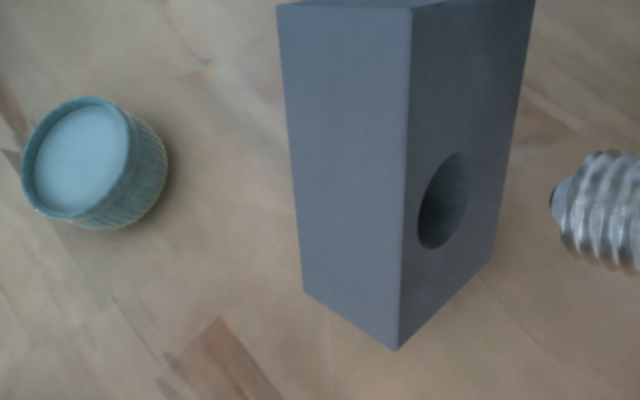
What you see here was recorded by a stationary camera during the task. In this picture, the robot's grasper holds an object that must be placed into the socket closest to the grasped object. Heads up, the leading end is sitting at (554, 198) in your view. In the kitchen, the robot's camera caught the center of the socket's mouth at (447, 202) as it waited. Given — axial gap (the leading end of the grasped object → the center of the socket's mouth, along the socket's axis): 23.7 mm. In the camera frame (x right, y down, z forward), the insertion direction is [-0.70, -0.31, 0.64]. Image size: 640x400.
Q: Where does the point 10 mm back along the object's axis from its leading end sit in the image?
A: (600, 207)
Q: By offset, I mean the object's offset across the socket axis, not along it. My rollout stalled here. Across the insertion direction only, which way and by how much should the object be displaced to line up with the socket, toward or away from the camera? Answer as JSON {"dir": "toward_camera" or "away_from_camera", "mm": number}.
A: {"dir": "toward_camera", "mm": 4.5}
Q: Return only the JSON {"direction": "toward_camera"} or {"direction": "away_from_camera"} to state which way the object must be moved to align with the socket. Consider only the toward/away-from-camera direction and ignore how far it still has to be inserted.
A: {"direction": "toward_camera"}
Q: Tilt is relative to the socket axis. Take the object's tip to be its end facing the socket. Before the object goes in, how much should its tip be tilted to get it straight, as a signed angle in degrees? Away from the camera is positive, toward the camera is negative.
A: -10°
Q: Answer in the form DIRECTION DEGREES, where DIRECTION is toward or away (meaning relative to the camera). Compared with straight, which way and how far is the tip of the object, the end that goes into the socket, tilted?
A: away 10
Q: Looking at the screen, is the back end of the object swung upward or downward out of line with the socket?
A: upward
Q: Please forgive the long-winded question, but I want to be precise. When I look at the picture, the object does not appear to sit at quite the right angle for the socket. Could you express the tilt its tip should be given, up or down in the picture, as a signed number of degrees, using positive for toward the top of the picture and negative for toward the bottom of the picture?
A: +5°
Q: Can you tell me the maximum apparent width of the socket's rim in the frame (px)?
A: 104 px
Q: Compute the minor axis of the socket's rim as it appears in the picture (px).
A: 44 px
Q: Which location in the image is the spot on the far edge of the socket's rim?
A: (466, 207)
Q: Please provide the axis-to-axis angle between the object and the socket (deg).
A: 11°
